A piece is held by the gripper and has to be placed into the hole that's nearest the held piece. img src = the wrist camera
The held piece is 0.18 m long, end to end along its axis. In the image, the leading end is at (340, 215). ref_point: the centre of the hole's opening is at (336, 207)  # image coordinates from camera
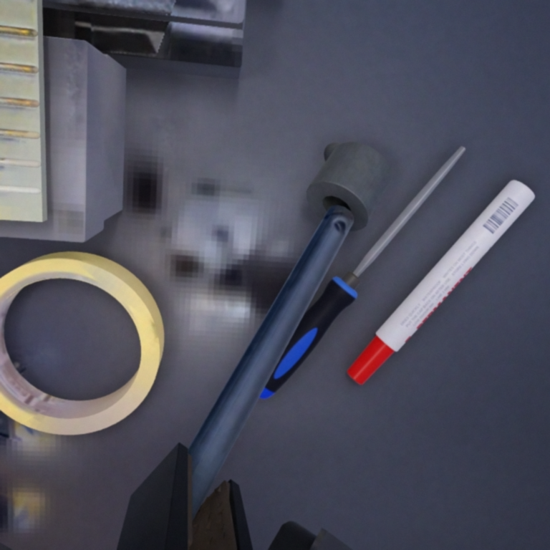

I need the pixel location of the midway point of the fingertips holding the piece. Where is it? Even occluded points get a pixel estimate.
(185, 492)

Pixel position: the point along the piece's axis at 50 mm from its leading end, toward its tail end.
(299, 289)

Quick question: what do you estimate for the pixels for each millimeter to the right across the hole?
2.0

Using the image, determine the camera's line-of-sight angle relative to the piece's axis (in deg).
49°

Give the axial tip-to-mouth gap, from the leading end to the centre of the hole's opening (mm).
1.1 mm

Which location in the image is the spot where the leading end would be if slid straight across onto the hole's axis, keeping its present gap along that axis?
(335, 209)

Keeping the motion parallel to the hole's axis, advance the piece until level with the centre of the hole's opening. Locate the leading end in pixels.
(341, 214)

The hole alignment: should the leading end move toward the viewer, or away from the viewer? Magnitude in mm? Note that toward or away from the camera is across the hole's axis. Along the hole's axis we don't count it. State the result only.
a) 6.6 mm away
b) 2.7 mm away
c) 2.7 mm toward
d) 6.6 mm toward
c

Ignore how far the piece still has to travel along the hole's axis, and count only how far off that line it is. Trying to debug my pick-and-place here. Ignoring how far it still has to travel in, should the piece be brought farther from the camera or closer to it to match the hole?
Closer

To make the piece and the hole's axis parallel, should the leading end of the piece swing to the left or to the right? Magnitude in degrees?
Right, 2°

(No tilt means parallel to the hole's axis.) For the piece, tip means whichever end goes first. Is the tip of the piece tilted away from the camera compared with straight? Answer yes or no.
yes

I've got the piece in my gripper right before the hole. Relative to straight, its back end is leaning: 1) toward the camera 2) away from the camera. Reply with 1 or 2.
1

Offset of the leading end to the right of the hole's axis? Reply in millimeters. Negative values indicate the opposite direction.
4.0
